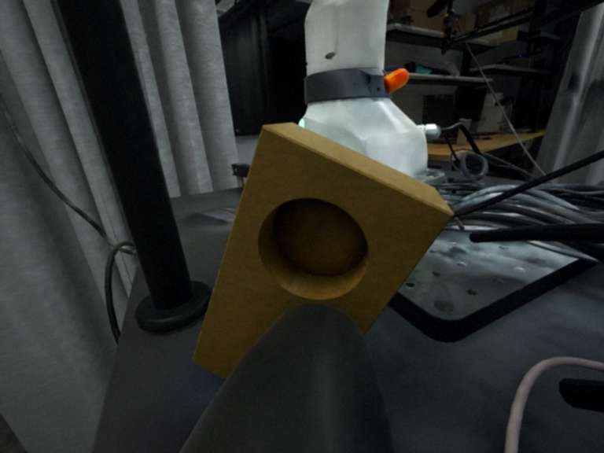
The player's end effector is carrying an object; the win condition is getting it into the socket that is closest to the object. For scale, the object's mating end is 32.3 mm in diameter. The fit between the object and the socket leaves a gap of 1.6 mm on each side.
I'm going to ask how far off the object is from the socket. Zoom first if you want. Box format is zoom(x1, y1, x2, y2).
zoom(170, 93, 530, 453)
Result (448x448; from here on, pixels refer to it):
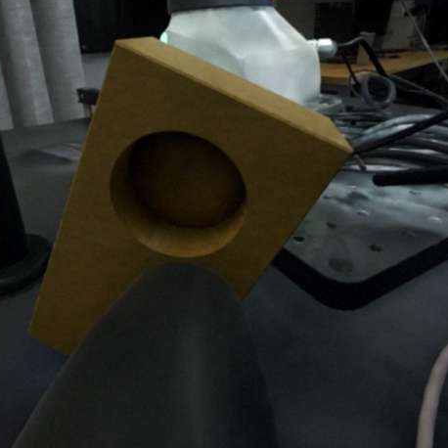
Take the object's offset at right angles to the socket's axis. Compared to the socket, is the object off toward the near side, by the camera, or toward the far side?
Toward the far side, 15.3 mm.
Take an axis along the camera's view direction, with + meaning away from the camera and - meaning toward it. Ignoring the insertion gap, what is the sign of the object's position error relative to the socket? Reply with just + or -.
+
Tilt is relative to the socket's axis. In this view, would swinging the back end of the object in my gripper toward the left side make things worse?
No
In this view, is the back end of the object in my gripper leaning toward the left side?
No
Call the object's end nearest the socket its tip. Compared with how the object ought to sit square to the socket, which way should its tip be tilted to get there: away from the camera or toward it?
Away from the camera
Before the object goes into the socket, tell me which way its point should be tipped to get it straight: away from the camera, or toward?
Away
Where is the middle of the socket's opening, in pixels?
(174, 198)
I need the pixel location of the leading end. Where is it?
(186, 300)
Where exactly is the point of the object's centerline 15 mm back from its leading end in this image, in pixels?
(173, 363)
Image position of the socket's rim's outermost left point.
(110, 174)
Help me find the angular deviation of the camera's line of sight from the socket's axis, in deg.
31
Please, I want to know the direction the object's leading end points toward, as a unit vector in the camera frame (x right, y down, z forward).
[0.23, -0.43, 0.87]
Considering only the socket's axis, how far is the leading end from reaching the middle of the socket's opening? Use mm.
15.1 mm
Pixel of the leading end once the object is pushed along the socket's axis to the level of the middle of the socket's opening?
(197, 259)
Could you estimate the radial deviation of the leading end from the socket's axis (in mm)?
18.8
